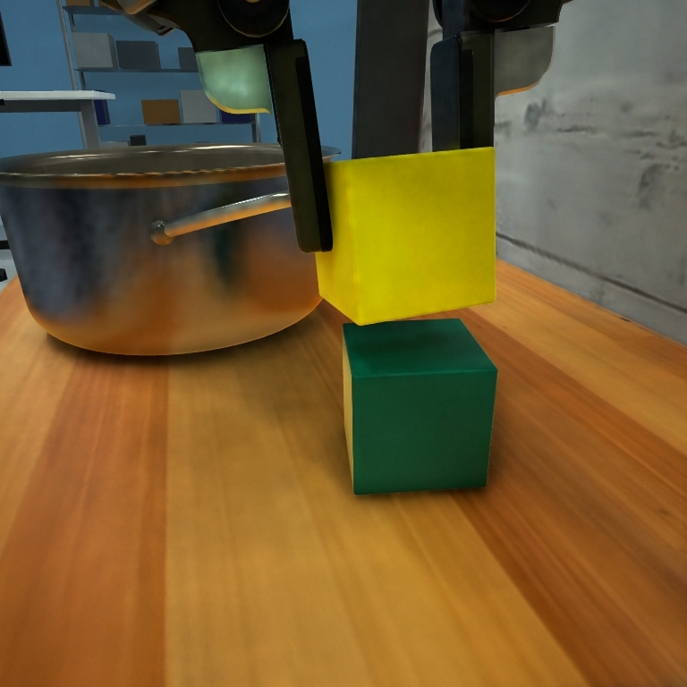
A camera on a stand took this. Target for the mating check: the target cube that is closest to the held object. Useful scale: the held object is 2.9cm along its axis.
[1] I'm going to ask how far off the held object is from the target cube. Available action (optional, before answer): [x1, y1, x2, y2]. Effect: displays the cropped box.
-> [290, 80, 620, 410]
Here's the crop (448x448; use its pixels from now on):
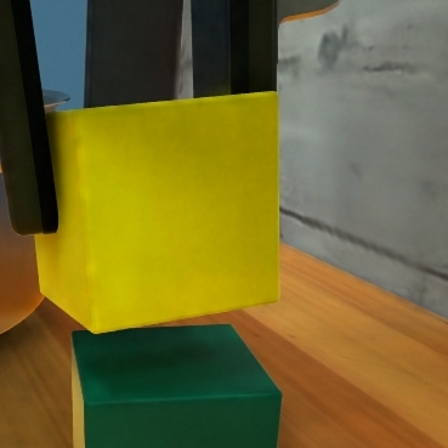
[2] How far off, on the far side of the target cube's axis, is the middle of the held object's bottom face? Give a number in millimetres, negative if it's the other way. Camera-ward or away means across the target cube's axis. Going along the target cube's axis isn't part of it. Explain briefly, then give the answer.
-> Lower end at (150, 298), target cube at (166, 357)
Gap along the axis ≈ 10.0 mm
Pushed straight on, it lands at (149, 356)
Its miss has a component of 0.3 px to the far side
Scale that way ≈ 2.41 px/mm
Offset = 0.3 / 2.41 = 0.1 mm
Answer: 0.1
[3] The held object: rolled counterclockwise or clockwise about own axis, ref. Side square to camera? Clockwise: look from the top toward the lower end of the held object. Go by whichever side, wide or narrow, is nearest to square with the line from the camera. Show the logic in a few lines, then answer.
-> Across its lower end, its midline runs from (63, 312) to (233, 284)
Square to the camera, that would run from (59, 304) to (244, 292)
So it's rolled about 22° counterclockwise
Answer: counterclockwise
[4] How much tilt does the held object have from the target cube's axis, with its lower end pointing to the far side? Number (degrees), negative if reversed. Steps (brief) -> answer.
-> If it were straight, the held object would be seen about 71° from end-on
It's seen about 76° from end-on
Its top leans 76 - 71 = 5° to the far side, so its lower end points to the near side
Answer: -5
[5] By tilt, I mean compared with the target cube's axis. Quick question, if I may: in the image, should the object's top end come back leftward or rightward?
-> It should come back 4° rightward.
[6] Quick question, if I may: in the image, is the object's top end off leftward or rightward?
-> It is off 4° leftward.
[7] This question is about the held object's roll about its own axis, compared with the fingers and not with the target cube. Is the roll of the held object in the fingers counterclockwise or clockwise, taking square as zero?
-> counterclockwise
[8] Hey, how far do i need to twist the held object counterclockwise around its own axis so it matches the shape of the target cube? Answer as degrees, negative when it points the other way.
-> -13
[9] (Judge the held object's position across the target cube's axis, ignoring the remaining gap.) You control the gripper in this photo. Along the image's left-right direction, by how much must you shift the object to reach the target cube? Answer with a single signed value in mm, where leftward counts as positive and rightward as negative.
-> -2.7 mm
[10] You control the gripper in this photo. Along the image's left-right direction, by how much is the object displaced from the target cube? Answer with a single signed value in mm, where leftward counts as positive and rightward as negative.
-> +2.7 mm
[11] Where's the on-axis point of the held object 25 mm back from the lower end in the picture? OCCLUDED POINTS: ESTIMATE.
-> (141, 133)
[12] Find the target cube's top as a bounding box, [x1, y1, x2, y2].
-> [69, 321, 285, 402]
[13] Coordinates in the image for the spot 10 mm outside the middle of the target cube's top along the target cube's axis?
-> (168, 298)
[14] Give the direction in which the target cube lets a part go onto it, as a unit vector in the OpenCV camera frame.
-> [0.02, 0.92, 0.39]
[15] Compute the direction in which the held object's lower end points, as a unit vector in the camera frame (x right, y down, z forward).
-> [0.09, 0.95, 0.31]
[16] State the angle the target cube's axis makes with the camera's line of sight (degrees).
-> 67°
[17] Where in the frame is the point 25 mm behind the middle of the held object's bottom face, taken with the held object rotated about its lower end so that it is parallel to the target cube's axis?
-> (154, 134)
